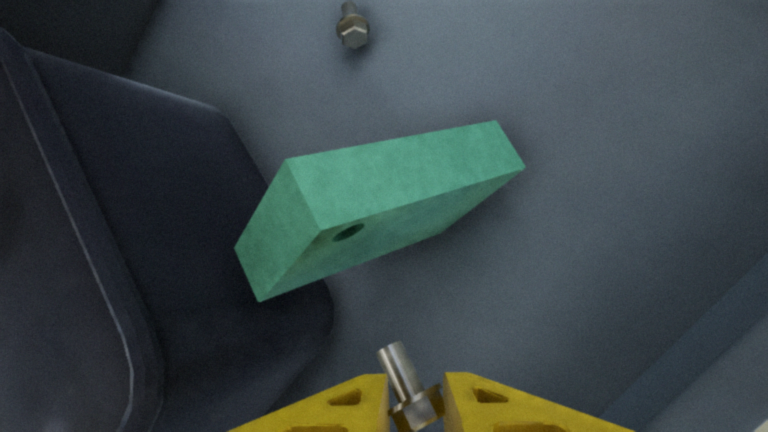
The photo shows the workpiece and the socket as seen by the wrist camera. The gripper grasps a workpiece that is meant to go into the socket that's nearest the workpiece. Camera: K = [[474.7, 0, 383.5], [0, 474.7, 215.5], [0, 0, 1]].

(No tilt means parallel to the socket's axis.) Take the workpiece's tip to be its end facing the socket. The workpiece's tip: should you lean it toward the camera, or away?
toward
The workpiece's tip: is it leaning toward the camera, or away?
away
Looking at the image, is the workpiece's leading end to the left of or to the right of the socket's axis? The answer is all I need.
Left
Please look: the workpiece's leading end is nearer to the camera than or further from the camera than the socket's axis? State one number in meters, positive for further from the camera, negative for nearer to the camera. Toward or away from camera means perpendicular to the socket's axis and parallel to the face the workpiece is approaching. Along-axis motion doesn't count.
0.003
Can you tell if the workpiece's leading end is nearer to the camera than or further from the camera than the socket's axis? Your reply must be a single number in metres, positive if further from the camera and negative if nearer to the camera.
0.003
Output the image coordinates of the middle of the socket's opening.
[348, 232]
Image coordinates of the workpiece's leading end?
[388, 347]
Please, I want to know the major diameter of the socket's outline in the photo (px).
37
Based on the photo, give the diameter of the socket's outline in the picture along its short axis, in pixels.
9
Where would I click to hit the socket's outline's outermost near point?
[346, 228]
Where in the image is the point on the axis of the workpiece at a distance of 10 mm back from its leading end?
[410, 392]
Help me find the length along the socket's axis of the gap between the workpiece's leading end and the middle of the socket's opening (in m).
0.025
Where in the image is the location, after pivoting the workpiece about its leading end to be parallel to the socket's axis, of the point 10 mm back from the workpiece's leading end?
[410, 392]
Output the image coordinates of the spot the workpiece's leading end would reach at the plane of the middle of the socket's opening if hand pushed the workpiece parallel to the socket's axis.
[335, 242]
